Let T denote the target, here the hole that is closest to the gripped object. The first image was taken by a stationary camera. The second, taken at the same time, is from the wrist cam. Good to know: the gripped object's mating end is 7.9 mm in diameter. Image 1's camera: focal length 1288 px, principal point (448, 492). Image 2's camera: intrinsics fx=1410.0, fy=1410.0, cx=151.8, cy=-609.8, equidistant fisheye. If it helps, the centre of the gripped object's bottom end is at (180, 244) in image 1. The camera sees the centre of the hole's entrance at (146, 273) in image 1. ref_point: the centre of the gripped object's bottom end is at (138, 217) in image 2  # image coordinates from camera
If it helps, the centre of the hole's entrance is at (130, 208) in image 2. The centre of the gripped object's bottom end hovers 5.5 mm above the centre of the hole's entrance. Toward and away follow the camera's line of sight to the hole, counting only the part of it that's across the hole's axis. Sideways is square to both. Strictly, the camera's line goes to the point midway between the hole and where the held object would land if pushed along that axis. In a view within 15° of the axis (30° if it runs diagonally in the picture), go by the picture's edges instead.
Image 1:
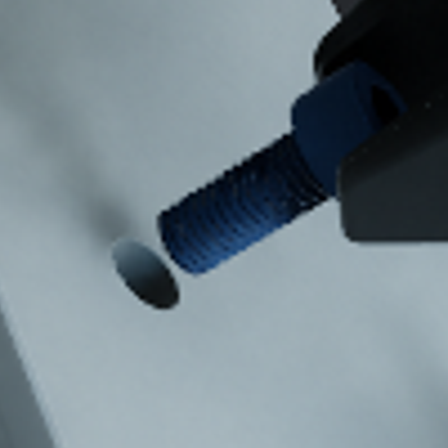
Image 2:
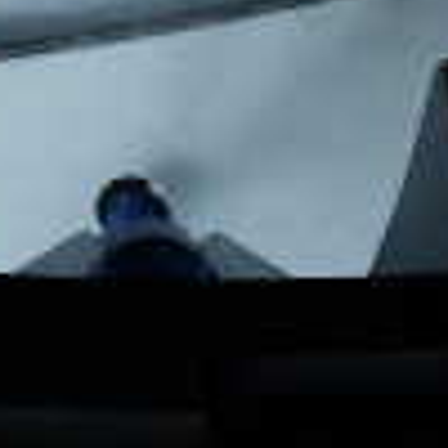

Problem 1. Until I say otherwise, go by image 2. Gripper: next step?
Tilt the gripped object's back end 5.3° right and 4.7° up in the image, pivoting on its leading end. Then push it straight in.
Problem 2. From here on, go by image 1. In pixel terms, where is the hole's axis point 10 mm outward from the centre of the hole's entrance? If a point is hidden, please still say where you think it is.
(208, 221)
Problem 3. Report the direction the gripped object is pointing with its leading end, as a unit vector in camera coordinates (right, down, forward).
[-0.83, 0.38, 0.41]
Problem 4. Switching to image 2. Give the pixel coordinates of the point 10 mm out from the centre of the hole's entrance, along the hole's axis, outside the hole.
(142, 223)
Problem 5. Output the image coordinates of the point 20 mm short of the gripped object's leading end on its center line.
(148, 265)
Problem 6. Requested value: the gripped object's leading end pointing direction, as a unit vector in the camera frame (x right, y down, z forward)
[-0.06, 0.29, 0.95]
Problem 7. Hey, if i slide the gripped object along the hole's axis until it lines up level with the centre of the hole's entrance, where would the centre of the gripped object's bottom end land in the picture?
(132, 209)
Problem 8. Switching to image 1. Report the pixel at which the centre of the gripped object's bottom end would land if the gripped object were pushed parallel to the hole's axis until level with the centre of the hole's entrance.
(147, 272)
